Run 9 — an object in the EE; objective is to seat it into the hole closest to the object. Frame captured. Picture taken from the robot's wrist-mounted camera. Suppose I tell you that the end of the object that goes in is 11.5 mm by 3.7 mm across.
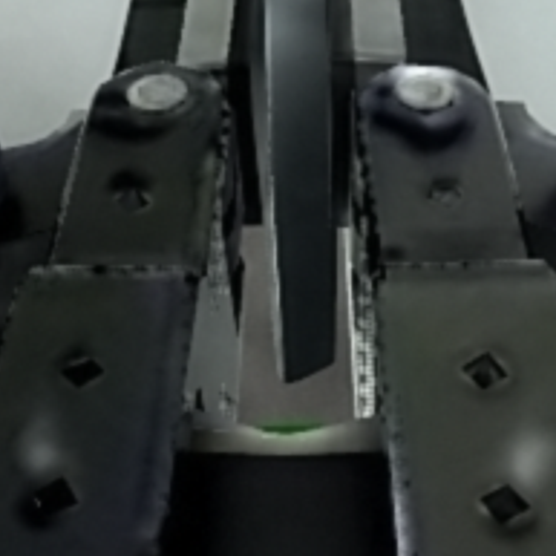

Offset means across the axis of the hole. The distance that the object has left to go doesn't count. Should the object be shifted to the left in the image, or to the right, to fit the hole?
It should be shifted to the left.
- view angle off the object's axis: 36°
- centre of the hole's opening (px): (290, 436)
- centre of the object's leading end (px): (306, 369)

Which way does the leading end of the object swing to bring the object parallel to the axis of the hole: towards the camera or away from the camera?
away

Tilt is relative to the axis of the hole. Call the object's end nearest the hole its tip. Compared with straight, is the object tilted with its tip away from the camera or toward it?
It's tilted with its tip toward the camera.
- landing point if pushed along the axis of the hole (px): (308, 437)
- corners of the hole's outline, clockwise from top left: (260, 427), (319, 425), (320, 446), (260, 448)
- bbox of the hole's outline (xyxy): [260, 425, 320, 448]

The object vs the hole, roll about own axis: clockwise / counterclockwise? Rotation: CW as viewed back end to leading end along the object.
counterclockwise

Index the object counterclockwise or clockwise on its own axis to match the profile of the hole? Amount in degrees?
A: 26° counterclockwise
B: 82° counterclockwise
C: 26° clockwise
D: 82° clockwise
C
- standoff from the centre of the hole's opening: 27.8 mm
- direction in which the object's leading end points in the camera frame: [0.04, 0.69, 0.72]
